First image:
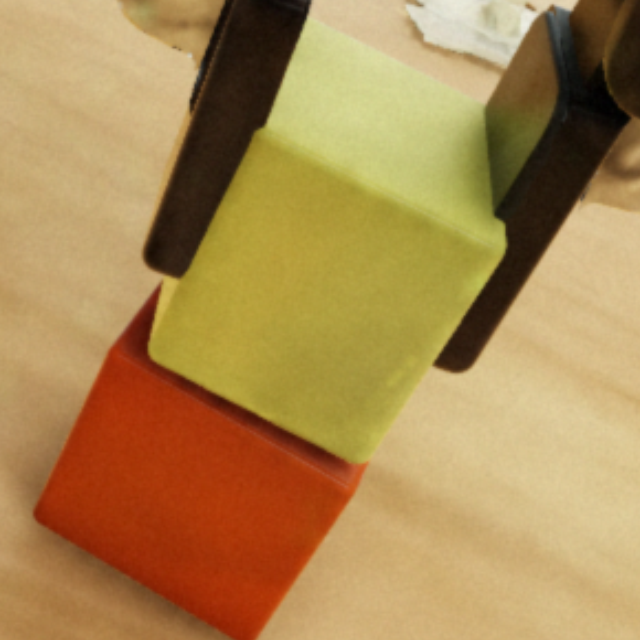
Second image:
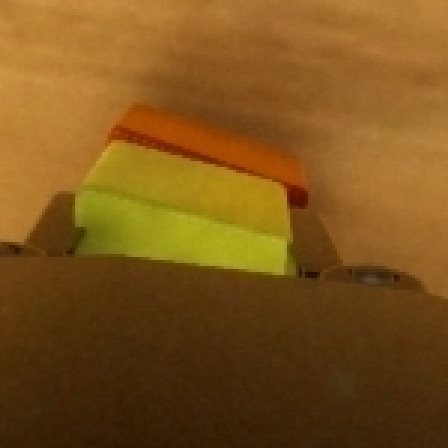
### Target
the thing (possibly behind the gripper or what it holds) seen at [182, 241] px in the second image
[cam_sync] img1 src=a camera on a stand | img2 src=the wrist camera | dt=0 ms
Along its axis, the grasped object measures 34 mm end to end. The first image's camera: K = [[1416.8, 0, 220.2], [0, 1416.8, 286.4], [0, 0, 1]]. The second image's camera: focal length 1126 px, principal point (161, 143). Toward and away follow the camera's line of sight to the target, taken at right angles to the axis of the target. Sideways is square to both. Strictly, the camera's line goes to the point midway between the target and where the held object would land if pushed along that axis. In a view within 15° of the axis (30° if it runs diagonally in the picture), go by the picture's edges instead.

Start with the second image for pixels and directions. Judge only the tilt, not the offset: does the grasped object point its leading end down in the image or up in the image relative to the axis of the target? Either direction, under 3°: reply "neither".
neither

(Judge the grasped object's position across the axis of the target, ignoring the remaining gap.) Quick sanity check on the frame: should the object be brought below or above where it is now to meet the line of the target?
Above

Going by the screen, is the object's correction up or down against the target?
The correction is up on the screen.
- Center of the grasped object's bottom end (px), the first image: (265, 338)
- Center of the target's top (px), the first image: (271, 354)
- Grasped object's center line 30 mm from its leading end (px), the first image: (368, 145)
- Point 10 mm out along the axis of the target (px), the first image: (304, 297)
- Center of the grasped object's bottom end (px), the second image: (191, 249)
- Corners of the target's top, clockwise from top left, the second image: (112, 122), (312, 192), (251, 358), (56, 289)
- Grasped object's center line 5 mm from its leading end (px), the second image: (189, 258)
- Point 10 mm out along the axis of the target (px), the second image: (178, 258)
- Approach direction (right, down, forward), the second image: [0.08, -0.16, 0.98]
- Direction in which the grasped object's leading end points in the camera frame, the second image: [0.07, -0.17, 0.98]
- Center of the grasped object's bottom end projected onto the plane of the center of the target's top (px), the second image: (191, 247)
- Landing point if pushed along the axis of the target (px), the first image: (260, 346)

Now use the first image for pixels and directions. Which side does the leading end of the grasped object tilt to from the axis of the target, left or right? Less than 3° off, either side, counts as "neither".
neither

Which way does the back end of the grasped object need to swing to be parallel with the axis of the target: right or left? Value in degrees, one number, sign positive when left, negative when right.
-1
